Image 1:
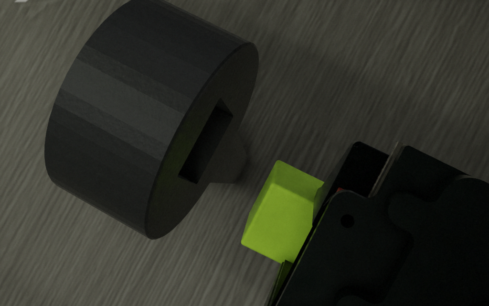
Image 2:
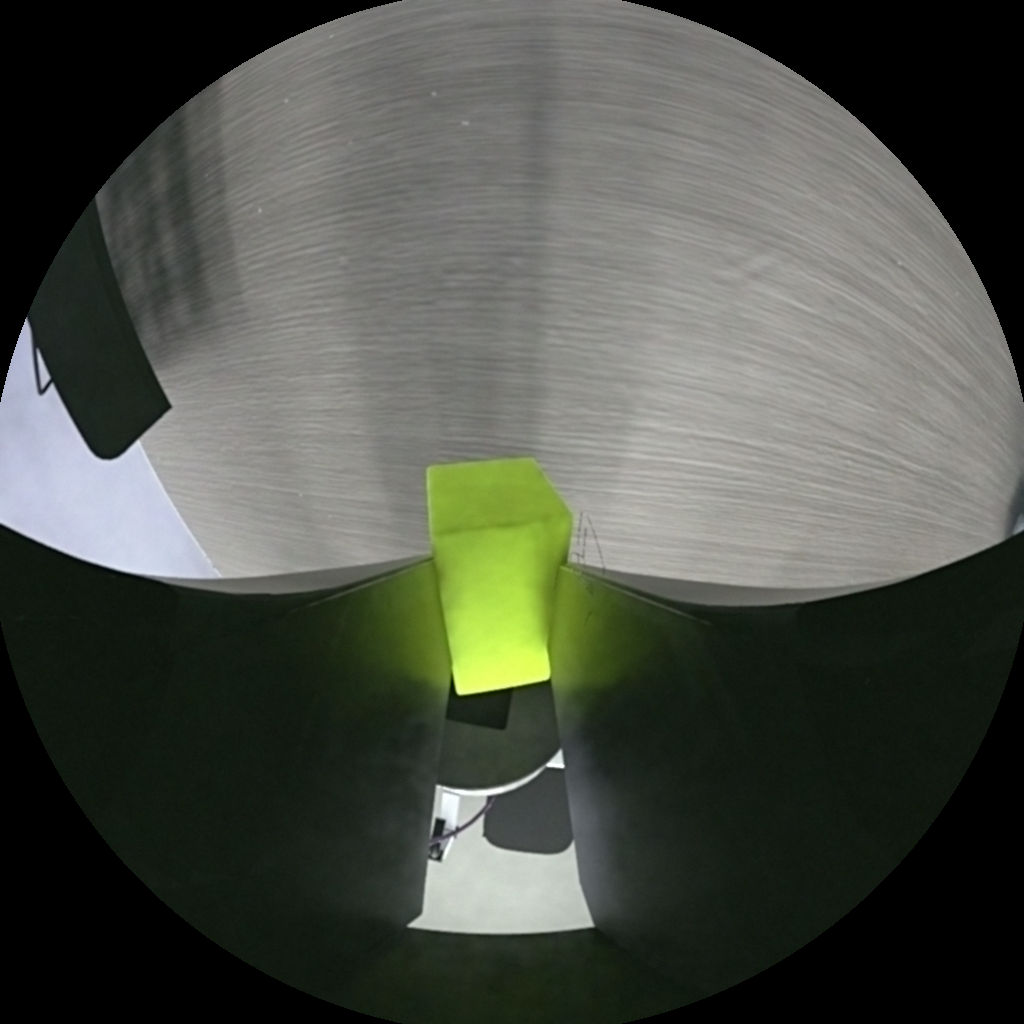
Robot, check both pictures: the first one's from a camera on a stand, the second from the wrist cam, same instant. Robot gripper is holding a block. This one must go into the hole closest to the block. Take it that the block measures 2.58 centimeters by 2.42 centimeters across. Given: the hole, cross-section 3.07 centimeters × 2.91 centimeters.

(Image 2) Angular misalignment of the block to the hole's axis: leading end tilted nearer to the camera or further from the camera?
Nearer
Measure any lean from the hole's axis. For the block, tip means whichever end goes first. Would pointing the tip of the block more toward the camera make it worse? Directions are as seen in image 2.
Yes
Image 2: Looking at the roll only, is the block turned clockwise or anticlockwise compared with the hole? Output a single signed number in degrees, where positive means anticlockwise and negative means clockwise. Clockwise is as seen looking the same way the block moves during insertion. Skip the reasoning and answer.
22
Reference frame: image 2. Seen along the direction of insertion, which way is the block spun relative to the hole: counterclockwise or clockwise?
It's spun counterclockwise.
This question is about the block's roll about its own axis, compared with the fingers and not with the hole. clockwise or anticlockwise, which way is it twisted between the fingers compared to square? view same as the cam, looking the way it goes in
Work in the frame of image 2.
anticlockwise
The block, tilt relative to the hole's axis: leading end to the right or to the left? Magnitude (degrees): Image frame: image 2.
Left, 1 degree
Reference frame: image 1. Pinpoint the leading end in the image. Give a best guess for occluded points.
(259, 199)
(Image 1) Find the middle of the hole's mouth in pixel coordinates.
(207, 143)
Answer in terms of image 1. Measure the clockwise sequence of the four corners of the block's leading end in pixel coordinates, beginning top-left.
(277, 158), (272, 182), (239, 244), (248, 213)
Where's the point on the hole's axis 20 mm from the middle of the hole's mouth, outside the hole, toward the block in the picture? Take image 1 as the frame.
(258, 170)
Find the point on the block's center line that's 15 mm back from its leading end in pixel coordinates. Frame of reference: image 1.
(298, 218)
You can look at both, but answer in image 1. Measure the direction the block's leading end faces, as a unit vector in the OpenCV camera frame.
[-0.90, -0.44, -0.02]
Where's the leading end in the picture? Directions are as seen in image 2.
(494, 650)
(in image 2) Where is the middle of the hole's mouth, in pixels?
(470, 680)
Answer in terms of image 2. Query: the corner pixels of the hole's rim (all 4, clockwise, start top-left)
(440, 634), (520, 647), (505, 730), (416, 712)
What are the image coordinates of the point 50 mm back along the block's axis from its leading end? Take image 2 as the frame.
(491, 489)
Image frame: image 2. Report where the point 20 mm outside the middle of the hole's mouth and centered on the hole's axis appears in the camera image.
(465, 656)
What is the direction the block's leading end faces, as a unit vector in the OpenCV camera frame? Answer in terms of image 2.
[-0.02, 0.85, 0.52]
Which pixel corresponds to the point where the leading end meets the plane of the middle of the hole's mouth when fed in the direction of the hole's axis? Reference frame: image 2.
(496, 681)
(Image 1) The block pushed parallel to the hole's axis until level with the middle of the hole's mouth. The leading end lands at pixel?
(196, 165)
